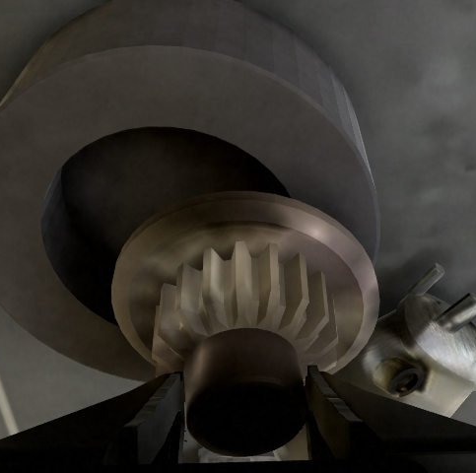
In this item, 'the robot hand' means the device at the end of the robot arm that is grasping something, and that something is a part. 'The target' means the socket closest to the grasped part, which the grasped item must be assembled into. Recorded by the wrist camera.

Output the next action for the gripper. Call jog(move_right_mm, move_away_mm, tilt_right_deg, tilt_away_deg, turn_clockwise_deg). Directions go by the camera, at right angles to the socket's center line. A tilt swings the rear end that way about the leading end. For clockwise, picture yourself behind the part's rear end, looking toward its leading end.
jog(-23.4, -4.1, 0, -4, 0)

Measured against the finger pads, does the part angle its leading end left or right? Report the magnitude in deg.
1° right
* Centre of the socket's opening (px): [175, 246]
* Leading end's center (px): [247, 295]
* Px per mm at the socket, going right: 3.2
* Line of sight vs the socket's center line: 37°
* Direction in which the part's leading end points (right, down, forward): [-0.04, -0.63, 0.77]
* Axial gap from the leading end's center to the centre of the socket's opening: 16.5 mm
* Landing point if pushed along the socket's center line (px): [248, 262]
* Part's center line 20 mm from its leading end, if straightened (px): [246, 342]
